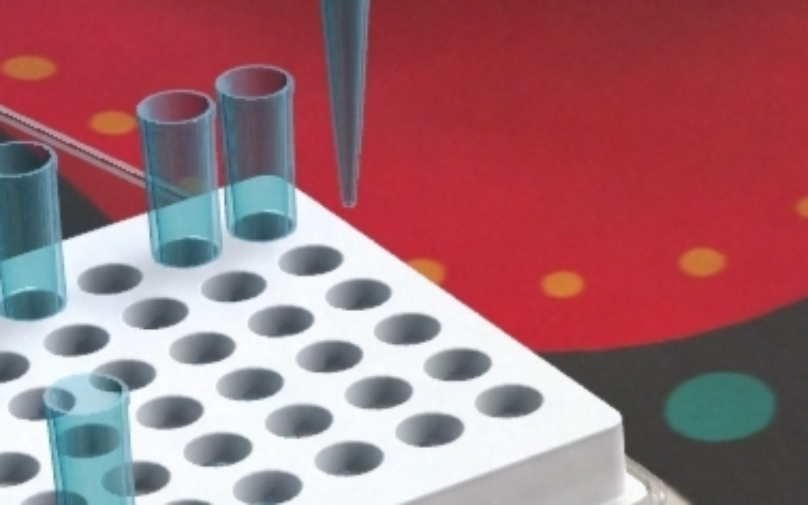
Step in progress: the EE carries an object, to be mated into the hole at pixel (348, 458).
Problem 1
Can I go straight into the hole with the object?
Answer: Not yet. Swing the object's tail end 2° left and 3° towards the camera, pivoting on its bottom. Shift the object 2 mm left and 4 mm towards the camera. Then slide it straight in.
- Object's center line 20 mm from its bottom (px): [345, 33]
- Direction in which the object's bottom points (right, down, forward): [0.03, 0.89, 0.46]
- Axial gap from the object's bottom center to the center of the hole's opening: 29 mm
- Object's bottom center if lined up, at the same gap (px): [332, 220]
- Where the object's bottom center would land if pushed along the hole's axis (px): [363, 441]
